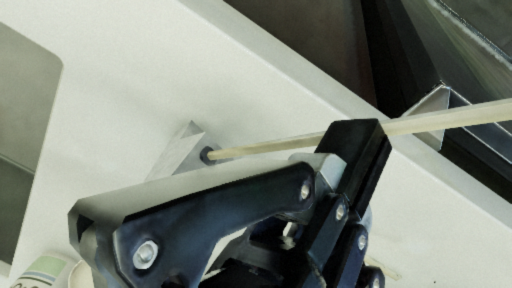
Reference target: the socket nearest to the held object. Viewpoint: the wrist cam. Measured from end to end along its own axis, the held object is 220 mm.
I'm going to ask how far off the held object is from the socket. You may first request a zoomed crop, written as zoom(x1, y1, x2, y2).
zoom(180, 120, 280, 220)
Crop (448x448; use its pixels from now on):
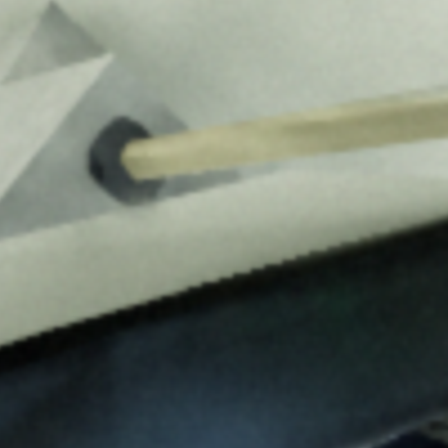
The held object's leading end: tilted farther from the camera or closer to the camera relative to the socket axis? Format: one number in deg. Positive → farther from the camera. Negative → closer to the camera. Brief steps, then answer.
If it were straight, the held object would be seen about 26° from end-on
It's seen about 43° from end-on
Its tail end leans 43 - 26 = 17° farther from the camera, so its leading end points closer to the camera
So: -17
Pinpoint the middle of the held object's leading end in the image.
(136, 160)
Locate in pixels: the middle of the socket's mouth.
(129, 161)
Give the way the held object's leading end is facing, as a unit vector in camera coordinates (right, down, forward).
[-0.76, 0.13, 0.63]
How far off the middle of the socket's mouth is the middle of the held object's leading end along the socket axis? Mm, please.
2.4 mm
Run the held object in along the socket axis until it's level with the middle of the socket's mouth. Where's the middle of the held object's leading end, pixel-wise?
(128, 161)
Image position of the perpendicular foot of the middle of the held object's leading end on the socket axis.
(137, 160)
